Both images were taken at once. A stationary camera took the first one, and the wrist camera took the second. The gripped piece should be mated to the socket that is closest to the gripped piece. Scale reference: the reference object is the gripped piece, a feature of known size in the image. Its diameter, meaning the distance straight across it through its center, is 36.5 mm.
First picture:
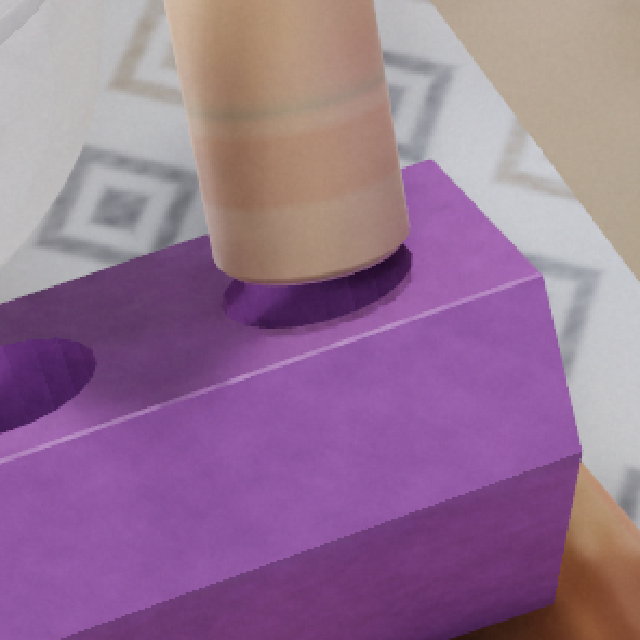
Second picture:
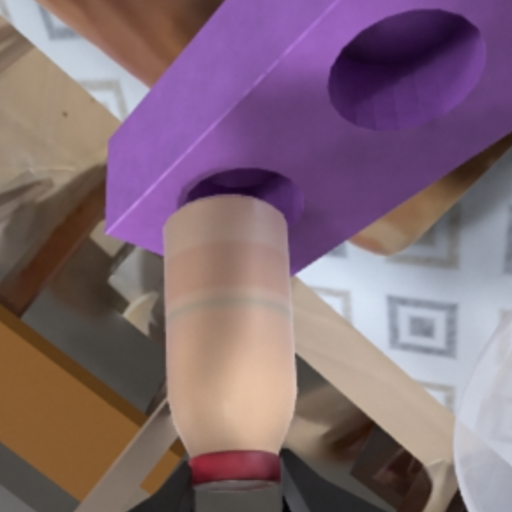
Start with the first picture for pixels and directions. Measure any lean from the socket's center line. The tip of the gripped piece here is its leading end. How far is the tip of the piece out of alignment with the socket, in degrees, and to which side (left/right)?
5.2 degrees, left
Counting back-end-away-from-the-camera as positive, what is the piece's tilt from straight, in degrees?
6.7 degrees
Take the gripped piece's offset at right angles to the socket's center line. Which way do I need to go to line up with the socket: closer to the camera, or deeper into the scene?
Deeper into the scene.
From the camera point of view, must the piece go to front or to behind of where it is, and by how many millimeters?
To behind, 8.0 mm
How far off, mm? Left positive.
-0.8 mm
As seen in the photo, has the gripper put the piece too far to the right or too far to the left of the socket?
It has put it too far to the right.
